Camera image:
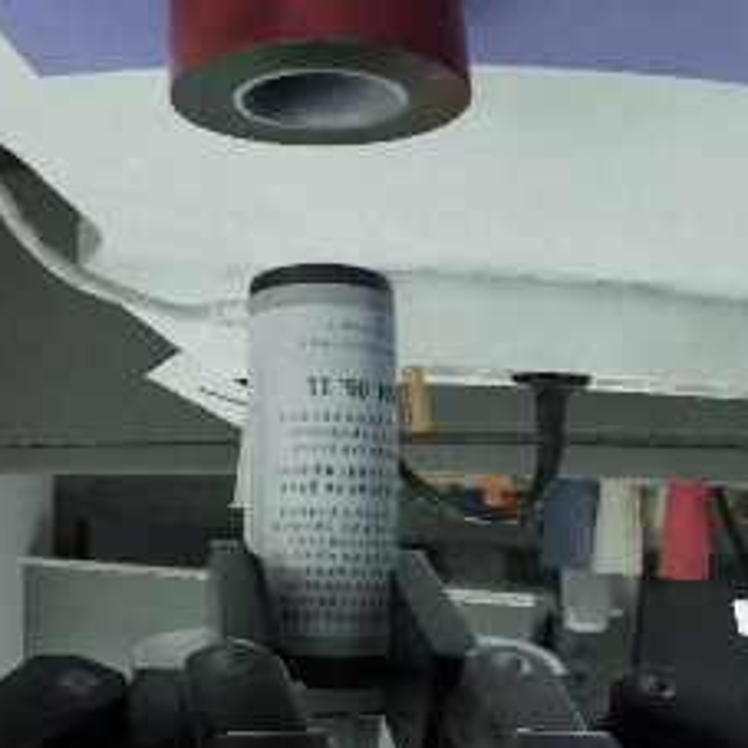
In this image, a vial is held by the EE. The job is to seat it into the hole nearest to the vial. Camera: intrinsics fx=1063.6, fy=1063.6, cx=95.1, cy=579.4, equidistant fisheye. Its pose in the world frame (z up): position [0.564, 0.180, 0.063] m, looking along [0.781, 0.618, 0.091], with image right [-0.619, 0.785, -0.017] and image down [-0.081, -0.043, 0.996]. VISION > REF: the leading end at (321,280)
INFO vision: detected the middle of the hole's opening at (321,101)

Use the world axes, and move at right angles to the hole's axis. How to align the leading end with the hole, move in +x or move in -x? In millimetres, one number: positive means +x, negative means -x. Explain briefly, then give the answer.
Move right ≈ 0.4 mm, along [-0.77, 0.64, 0.00]
Move away from the camera ≈ 4.8 mm, along [0.64, 0.77, 0.00]
x: 0.4 × -0.77 + 4.8 × 0.64 = 2.8 mm
=> +2.8

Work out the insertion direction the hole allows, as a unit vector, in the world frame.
[0.00, 0.00, -1.00]

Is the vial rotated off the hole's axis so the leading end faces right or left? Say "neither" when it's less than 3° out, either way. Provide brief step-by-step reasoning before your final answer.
Leading end at (321,280)
50 mm back along its center line: (318,592)
If it were straight, that would be at (316,591)
The difference has a component of 2.2 px right
At about 6.28 px/mm, that's 2.2 / 6.28 = 0.4 mm
Its tail end leans asin(0.4 / 50) = 0° that way
=> neither

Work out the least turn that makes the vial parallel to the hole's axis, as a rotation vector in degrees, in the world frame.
[-3, 3, 0]

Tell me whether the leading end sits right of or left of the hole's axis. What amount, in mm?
left, 0.4 mm

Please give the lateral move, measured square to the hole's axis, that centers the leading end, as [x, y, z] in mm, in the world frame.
[2.7, 4.0, 0.0]

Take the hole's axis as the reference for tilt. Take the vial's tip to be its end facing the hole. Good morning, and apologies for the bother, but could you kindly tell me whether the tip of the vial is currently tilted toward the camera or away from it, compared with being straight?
Away

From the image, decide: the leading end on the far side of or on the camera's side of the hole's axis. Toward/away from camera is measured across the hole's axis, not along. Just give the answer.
camera's side

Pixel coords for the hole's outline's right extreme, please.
(400,102)

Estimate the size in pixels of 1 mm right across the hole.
5.9

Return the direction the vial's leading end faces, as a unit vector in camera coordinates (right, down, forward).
[0.03, -1.00, -0.01]

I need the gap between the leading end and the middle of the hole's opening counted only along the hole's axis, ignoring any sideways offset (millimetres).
32.7 mm

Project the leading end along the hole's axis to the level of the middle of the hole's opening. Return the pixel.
(318,91)
